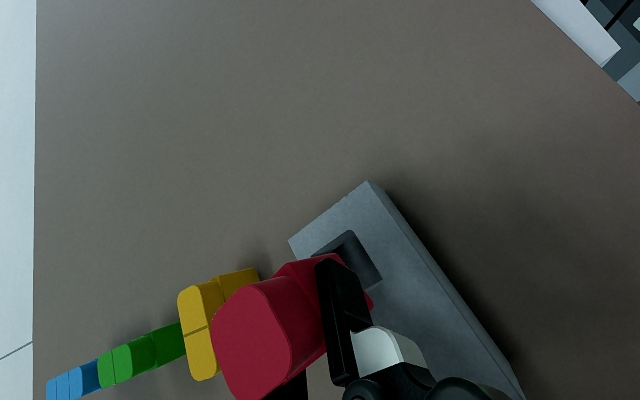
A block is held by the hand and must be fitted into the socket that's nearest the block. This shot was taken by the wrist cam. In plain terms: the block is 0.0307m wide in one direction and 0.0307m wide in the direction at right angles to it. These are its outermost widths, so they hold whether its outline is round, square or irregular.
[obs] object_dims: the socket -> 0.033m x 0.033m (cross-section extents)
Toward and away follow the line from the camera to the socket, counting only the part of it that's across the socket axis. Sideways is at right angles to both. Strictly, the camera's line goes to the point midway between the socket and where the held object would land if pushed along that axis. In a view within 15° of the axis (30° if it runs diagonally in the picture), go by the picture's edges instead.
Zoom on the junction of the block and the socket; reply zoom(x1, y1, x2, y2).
zoom(210, 170, 420, 380)
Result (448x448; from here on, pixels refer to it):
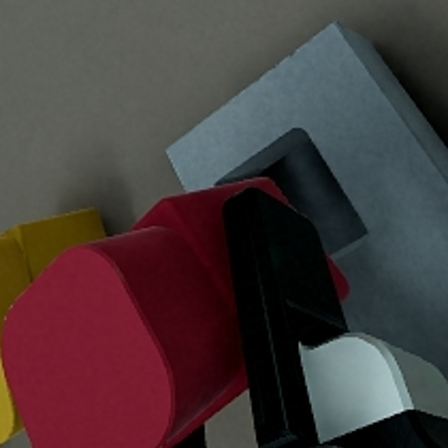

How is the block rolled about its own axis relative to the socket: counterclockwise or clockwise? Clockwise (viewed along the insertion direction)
Counterclockwise

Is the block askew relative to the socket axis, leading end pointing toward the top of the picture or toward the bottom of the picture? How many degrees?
Down, 1 degree

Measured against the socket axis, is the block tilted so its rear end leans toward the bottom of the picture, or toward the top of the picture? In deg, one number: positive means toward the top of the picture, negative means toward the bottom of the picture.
1

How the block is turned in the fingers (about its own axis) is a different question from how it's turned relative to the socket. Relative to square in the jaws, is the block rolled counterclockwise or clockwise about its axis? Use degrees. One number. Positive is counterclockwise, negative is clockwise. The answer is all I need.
9
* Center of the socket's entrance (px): (284, 210)
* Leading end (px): (260, 269)
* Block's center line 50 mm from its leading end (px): (104, 354)
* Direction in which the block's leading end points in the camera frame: [0.47, 0.12, 0.87]
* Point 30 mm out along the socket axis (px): (230, 232)
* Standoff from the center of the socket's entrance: 19 mm
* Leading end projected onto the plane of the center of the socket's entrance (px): (292, 249)
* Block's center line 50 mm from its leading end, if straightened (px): (108, 362)
